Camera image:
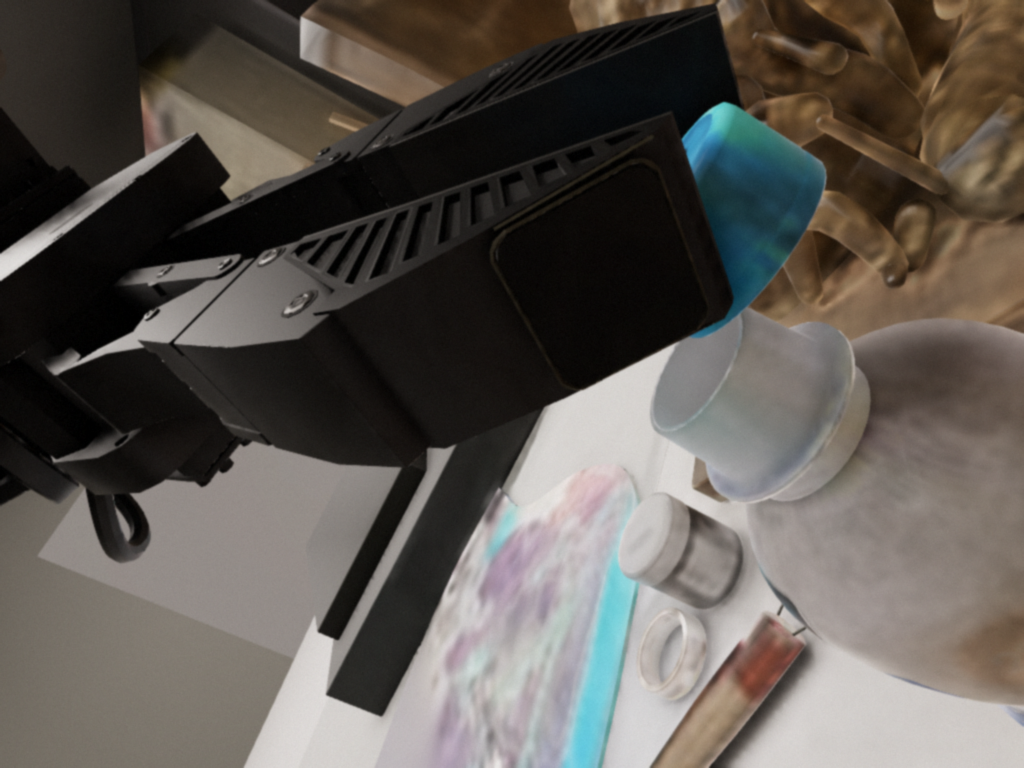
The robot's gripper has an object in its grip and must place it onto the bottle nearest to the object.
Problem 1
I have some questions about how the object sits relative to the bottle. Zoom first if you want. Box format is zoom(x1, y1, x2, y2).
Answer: zoom(484, 50, 1024, 590)
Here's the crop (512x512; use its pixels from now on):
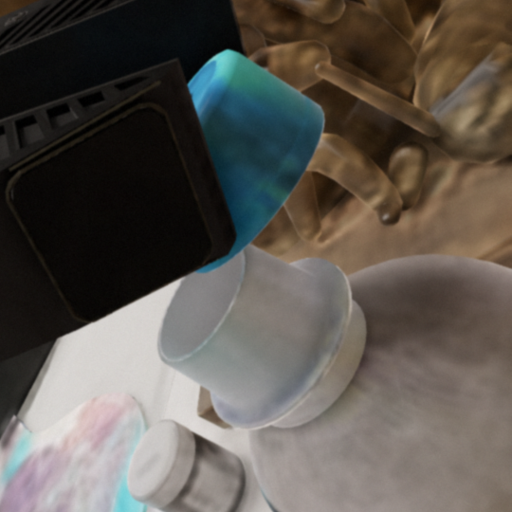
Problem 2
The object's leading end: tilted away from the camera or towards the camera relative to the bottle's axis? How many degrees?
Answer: Towards, 5.6°
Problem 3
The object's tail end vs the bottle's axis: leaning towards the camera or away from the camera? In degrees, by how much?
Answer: Away, 5.6°
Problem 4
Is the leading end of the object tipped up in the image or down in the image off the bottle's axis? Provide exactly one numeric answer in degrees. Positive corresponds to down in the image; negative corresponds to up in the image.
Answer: 2.5
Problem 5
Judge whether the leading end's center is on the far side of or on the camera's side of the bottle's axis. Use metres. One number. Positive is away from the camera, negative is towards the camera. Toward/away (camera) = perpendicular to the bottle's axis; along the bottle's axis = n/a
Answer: -0.0035
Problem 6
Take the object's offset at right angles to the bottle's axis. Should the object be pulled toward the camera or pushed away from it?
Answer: pushed
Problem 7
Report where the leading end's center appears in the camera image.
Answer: [252, 192]
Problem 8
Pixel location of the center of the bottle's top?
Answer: [199, 301]
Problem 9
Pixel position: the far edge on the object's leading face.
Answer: [226, 186]
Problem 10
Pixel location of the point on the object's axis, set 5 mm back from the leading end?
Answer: [226, 175]
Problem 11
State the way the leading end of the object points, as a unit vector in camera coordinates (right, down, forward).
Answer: [0.85, 0.52, 0.11]
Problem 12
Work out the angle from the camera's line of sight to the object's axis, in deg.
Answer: 73.2°
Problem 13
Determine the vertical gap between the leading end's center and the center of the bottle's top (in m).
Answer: 0.0042 m
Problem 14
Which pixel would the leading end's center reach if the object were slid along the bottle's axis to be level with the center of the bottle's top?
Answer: [273, 205]
